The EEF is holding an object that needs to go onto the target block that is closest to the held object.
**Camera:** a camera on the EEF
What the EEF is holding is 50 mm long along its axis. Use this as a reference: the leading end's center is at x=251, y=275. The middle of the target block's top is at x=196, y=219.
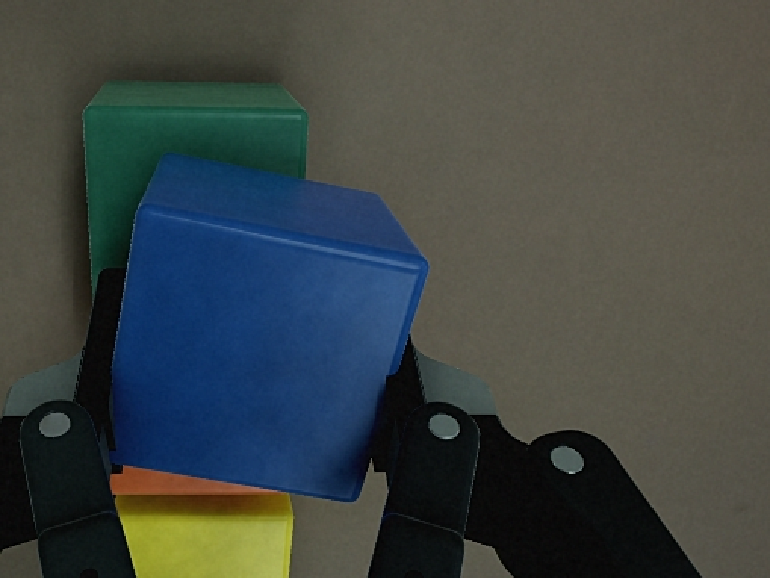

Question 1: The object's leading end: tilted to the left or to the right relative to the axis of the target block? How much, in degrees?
right, 3.2°
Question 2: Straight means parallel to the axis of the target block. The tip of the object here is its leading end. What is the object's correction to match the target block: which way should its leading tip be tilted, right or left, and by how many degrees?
Left, 3.2 degrees
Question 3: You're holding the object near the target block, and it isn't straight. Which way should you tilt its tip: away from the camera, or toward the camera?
toward
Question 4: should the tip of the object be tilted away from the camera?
no
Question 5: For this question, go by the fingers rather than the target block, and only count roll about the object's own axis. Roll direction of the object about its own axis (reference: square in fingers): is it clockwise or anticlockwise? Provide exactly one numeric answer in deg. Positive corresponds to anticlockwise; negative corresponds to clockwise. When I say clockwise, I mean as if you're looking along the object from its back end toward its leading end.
-11.2
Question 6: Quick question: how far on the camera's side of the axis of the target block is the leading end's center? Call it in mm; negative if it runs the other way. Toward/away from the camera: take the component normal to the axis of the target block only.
-14.1
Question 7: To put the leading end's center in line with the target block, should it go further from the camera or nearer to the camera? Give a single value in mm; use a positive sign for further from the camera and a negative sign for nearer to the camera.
-14.1
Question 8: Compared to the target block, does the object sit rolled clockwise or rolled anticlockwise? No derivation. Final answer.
clockwise
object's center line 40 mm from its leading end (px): x=255, y=346
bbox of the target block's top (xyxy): [81, 107, 309, 318]
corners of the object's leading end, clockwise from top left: x=162, y=149, x=382, y=193, x=329, y=387, x=129, y=352
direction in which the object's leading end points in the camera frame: [0.00, -0.38, 0.92]
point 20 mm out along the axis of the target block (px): x=197, y=246
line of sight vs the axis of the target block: 16.2°
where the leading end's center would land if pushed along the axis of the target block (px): x=249, y=270
